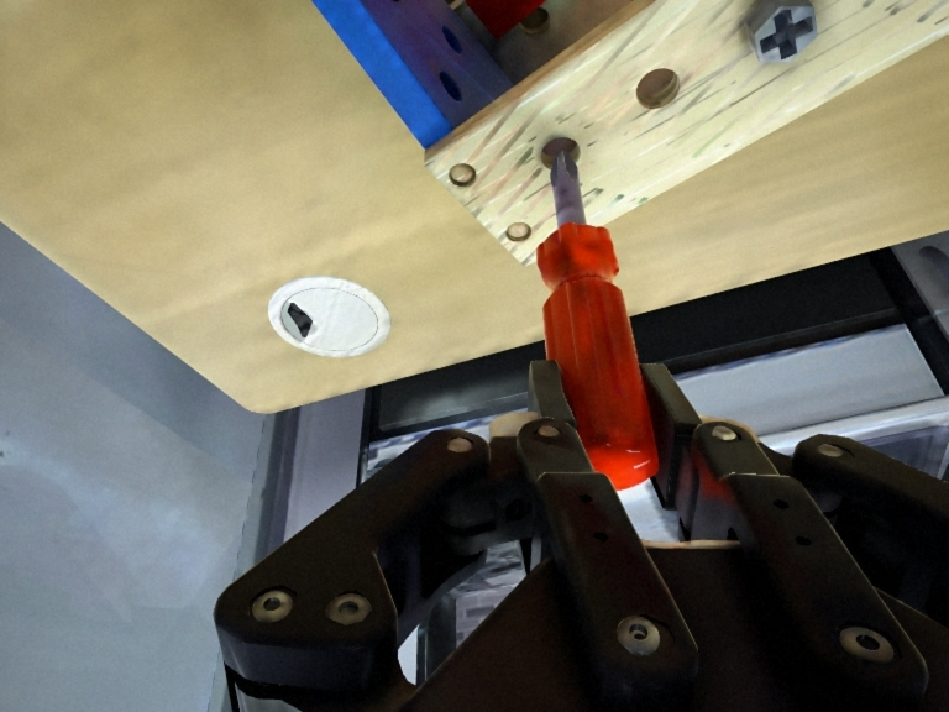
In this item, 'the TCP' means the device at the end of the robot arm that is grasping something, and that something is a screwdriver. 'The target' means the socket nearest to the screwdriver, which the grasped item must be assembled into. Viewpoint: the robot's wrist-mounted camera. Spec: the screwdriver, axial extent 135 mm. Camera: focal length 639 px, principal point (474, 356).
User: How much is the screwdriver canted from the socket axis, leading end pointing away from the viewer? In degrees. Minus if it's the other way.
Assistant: 3
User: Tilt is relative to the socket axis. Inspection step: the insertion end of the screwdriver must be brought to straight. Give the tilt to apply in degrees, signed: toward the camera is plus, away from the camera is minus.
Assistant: 3°
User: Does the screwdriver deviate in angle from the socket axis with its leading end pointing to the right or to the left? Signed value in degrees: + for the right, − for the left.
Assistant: 1
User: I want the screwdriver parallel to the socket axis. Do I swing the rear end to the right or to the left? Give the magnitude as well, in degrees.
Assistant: Right, 1°
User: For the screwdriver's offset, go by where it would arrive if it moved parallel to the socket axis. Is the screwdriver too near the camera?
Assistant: Yes
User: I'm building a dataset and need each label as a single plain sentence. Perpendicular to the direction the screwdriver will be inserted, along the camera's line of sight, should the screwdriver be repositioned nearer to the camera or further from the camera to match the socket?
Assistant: It should be repositioned further from the camera.
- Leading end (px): (561, 155)
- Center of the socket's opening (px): (560, 154)
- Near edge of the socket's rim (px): (558, 138)
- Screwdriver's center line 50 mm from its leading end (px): (574, 242)
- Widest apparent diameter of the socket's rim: 40 px
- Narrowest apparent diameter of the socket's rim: 32 px
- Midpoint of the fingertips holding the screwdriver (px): (594, 391)
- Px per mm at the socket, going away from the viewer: 2.2
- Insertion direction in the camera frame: [-0.02, -0.79, 0.61]
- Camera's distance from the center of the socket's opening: 25.6 cm
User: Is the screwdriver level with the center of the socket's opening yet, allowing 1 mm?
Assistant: No
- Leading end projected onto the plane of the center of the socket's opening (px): (560, 146)
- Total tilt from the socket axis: 3°
